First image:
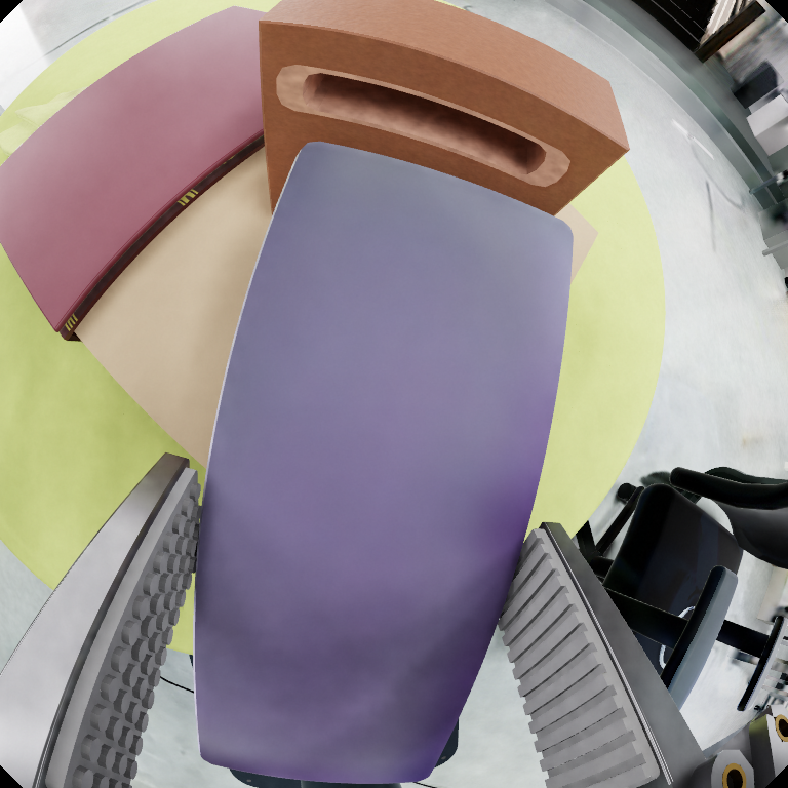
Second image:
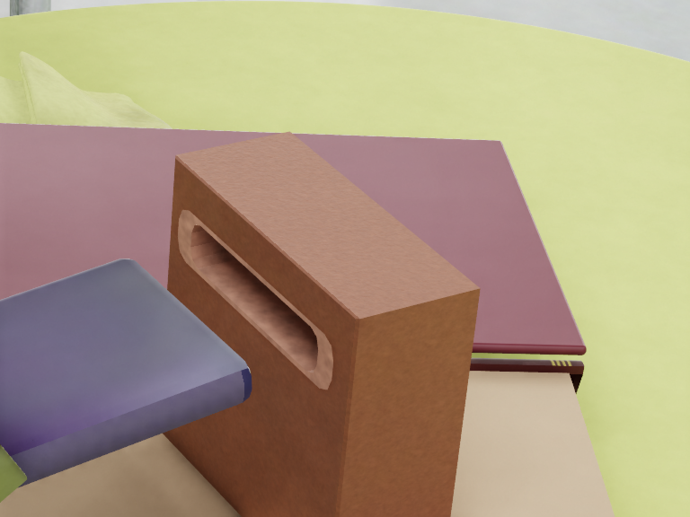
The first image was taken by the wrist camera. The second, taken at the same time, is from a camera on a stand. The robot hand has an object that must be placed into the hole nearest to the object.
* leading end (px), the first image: (444, 182)
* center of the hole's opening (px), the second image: (252, 296)
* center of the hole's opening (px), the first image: (426, 119)
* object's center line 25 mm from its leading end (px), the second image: (106, 355)
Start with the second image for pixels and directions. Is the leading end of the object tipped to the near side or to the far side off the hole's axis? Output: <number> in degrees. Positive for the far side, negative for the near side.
-3
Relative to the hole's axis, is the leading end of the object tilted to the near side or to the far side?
near side
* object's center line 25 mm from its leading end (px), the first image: (423, 283)
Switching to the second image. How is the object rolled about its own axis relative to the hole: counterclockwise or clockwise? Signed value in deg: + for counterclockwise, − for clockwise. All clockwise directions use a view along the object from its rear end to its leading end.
1
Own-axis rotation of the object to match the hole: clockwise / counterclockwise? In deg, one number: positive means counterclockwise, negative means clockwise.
-1
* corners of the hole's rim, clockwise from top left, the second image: (192, 218), (319, 335), (315, 379), (189, 261)
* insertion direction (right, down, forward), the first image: [0.20, -0.97, 0.17]
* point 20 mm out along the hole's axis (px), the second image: (184, 313)
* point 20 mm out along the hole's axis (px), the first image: (413, 171)
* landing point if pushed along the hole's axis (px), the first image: (455, 125)
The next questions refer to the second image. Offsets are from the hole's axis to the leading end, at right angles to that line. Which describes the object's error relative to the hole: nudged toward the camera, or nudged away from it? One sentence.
It's nudged toward the camera.
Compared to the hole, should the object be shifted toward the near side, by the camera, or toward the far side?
Toward the far side, 6.5 mm.
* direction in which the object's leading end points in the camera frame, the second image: [0.84, -0.30, 0.45]
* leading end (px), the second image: (193, 323)
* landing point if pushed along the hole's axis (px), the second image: (266, 305)
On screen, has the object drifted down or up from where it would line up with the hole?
Down
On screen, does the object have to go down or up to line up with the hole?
Up
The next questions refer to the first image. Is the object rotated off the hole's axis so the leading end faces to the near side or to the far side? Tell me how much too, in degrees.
6° to the near side
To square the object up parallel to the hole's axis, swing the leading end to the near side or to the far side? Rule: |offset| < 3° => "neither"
far side
